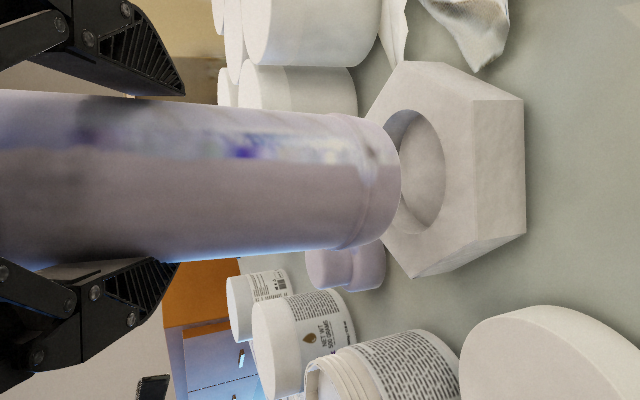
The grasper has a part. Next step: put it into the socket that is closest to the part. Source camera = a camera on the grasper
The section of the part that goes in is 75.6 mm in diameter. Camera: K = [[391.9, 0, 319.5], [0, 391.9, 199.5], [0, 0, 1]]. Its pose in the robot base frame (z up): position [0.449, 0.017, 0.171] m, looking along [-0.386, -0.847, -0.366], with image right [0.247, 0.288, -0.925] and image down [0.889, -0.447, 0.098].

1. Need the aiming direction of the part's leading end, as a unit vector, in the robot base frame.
[-0.01, -0.17, -0.98]
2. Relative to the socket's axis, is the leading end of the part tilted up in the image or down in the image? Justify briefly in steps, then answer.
Leading end at x=363, y=182
50 mm back along its center line: x=287, y=182
If it were straight, that would be at x=282, y=189
The difference has a component of 6.8 px up in the image
At about 1.88 px/mm, that's 6.8 / 1.88 = 3.6 mm
Its back end leans asin(3.6 / 50) = 4° that way, so its leading end points down in the image
Final answer: Down
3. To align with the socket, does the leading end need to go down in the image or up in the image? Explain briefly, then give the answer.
Leading end at x=363, y=182, socket at x=404, y=172
Gap along the axis ≈ 28.8 mm
Pushed straight in, it lands at x=405, y=178
Its miss has a component of 5.7 px down in the image
Scale that way ≈ 1.62 px/mm
Offset = 5.7 / 1.62 = 3.5 mm
Final answer: Up
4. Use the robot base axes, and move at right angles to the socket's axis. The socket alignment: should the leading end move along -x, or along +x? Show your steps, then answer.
Move down in the image ≈ -3.5 mm, along [0.89, -0.46, 0.00]
Move farther from the camera ≈ 0.0 mm, along [-0.46, -0.89, 0.00]
x: -3.5 × 0.89 + 0.0 × -0.46 = -3.1 mm
Final answer: -x
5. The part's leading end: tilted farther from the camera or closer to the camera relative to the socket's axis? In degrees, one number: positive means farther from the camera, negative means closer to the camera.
9
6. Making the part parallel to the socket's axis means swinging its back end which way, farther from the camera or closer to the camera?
Farther
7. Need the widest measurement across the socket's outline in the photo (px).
125
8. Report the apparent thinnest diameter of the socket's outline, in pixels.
72
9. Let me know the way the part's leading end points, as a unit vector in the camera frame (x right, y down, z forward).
[0.86, -0.03, 0.51]
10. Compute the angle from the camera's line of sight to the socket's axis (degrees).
56
